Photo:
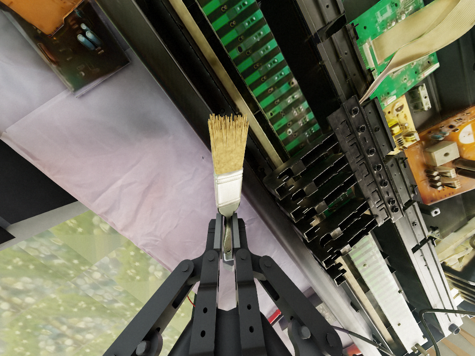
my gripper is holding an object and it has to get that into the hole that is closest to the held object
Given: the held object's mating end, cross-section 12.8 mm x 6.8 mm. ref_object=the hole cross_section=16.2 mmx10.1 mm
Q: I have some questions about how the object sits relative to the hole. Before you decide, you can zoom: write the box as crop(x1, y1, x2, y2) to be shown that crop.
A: crop(180, 210, 280, 310)
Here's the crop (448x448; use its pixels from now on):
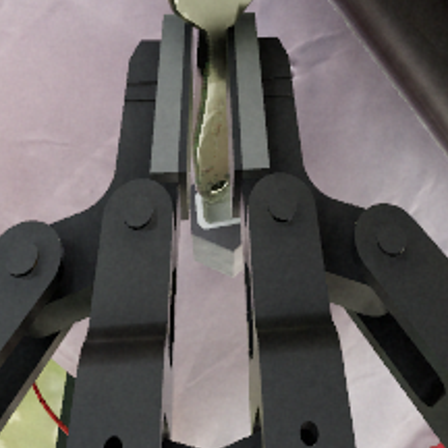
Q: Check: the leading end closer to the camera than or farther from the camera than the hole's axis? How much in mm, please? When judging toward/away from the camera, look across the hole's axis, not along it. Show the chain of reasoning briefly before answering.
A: Leading end at (214, 191), hole at (227, 203)
Gap along the axis ≈ 7.1 mm
Pushed straight in, it lands at (214, 201)
Its miss has a component of 3.1 px farther from the camera
Scale that way ≈ 3.31 px/mm
Offset = 3.1 / 3.31 = 0.9 mm
Answer: Farther, 0.9 mm
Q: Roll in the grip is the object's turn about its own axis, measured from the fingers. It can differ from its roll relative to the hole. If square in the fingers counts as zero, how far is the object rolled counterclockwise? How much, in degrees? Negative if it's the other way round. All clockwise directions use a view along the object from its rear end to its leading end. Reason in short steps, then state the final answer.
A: Across its leading end, its midline runs from (204, 196) to (223, 187)
Square in the fingers, that would run from (203, 192) to (224, 191)
So it's rolled about 22° counterclockwise
Answer: 22
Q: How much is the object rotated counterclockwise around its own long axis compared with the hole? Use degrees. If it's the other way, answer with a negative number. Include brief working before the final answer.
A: Across its leading end, its midline runs from (204, 196) to (223, 187)
Matched to the hole, that would run from (203, 193) to (224, 190)
So it's rolled about 15° counterclockwise
Answer: 15
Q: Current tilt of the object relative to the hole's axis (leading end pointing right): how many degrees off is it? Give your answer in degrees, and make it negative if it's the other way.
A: -1
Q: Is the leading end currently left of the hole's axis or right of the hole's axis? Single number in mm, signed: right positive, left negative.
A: -4.1
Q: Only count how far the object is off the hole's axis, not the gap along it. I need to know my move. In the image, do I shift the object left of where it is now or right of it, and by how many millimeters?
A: Right of it, 4.1 mm
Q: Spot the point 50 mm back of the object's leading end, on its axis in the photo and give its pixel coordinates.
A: (214, 107)
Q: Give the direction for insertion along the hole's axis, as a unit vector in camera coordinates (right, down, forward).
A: [-0.03, 0.77, 0.63]
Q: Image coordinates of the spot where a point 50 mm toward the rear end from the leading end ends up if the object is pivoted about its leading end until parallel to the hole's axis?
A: (210, 110)
